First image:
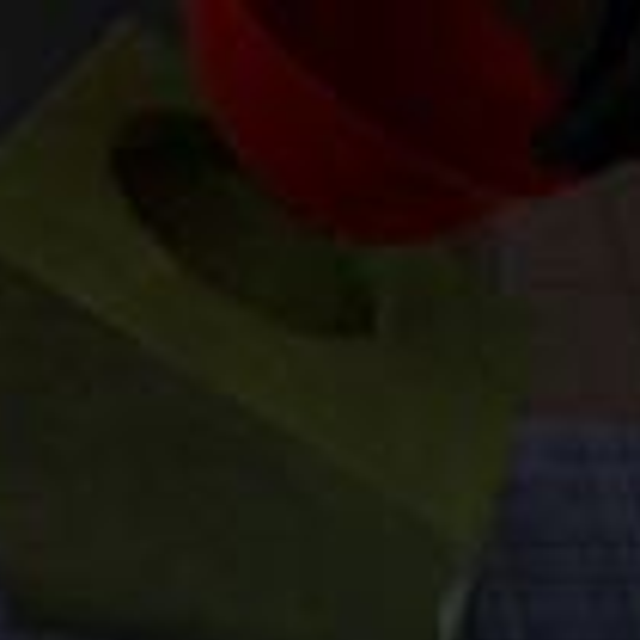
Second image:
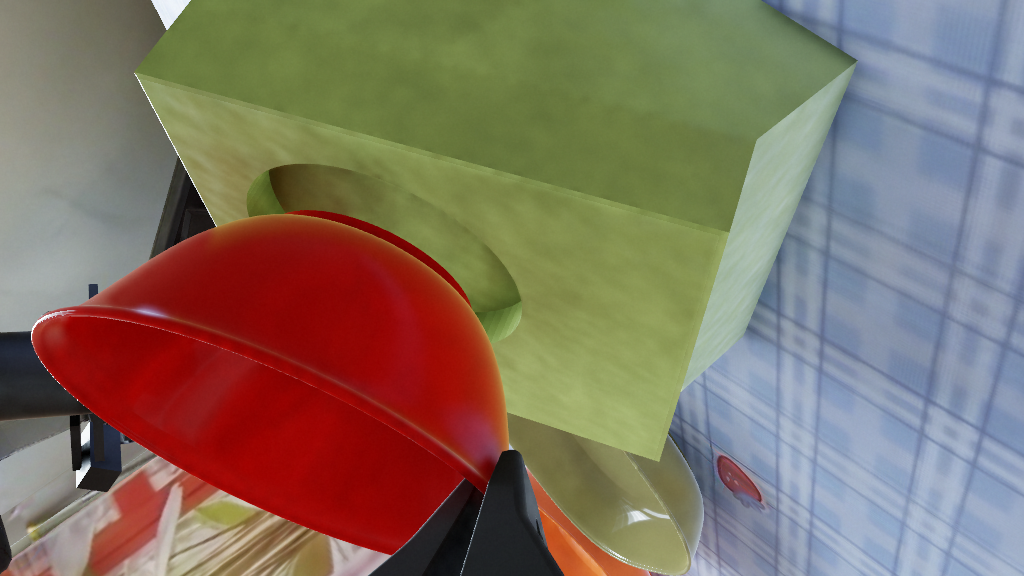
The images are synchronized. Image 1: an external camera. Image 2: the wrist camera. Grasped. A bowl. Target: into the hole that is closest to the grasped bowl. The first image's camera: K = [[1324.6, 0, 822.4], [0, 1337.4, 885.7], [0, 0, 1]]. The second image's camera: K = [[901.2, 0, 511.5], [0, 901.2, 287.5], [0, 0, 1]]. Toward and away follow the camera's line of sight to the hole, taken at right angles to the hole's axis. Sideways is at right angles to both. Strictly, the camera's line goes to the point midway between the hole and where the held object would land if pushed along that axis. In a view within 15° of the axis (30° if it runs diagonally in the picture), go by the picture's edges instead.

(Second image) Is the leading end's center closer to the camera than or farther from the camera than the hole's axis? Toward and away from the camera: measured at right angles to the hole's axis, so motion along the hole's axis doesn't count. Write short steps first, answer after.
The second image: leading end at [369, 282], hole at [382, 265]
The first image: leading end at [316, 171], hole at [261, 224]
Let g be the gap along the axis, d the offset away from the second image's camera, and s the offset to the right in the second image
s ≈ -1.1 mm
In the second image it looks 5.3 mm out along the axis: 0.89 g + 0.45 d = 5.3
In the first image it looks 20.7 mm out along the axis: 0.85 g - 0.47 d - 0.22 s = 20.7
Solving: g = 14.6 mm, d = -17.1 mm
=> Closer

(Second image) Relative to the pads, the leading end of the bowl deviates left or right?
Right
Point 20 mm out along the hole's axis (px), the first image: [290, 166]
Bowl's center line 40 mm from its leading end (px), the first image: [382, 50]
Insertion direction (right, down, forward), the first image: [-0.65, 0.49, 0.59]
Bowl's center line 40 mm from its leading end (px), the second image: [294, 427]
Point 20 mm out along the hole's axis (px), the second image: [350, 327]
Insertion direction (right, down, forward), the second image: [0.34, -0.81, 0.48]
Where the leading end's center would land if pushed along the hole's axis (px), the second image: [393, 236]
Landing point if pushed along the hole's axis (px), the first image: [295, 211]
